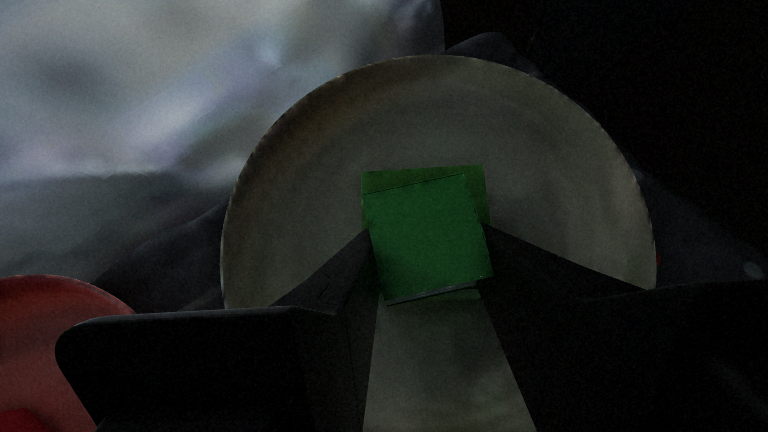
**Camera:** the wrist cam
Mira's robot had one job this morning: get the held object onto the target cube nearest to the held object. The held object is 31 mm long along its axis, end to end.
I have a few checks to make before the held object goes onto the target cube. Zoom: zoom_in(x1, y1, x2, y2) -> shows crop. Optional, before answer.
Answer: zoom_in(230, 72, 590, 432)
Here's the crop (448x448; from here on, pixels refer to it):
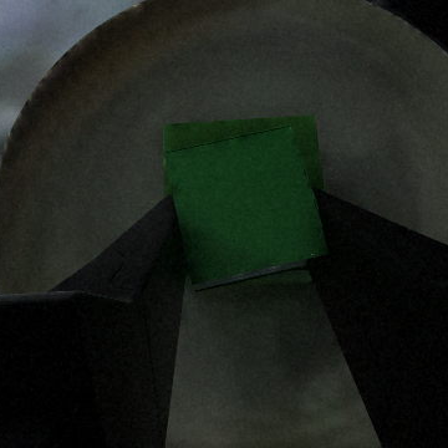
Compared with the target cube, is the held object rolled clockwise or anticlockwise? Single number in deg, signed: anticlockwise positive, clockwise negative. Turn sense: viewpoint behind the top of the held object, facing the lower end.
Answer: 11
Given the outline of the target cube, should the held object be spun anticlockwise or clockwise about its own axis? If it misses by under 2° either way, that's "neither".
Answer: Clockwise
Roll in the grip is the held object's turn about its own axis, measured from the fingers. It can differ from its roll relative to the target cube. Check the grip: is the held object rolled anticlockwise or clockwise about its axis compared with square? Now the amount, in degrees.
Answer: Anticlockwise, 10°
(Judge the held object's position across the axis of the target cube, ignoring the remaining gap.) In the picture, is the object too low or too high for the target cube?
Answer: It's too low in the picture.
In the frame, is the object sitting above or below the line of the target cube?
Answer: Below
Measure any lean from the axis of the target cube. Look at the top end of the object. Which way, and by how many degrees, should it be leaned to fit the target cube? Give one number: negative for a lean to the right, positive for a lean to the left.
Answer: +4°
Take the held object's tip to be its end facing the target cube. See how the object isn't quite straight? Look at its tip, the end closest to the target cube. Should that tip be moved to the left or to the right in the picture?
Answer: Right
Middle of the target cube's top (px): (242, 190)
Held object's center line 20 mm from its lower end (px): (241, 210)
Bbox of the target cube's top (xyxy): [163, 113, 335, 275]
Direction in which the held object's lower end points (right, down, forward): [0.03, 0.31, 0.95]
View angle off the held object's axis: 12°
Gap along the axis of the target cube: 3.6 mm
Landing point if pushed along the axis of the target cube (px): (235, 229)
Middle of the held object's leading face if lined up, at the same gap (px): (242, 187)
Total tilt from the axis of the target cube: 4°
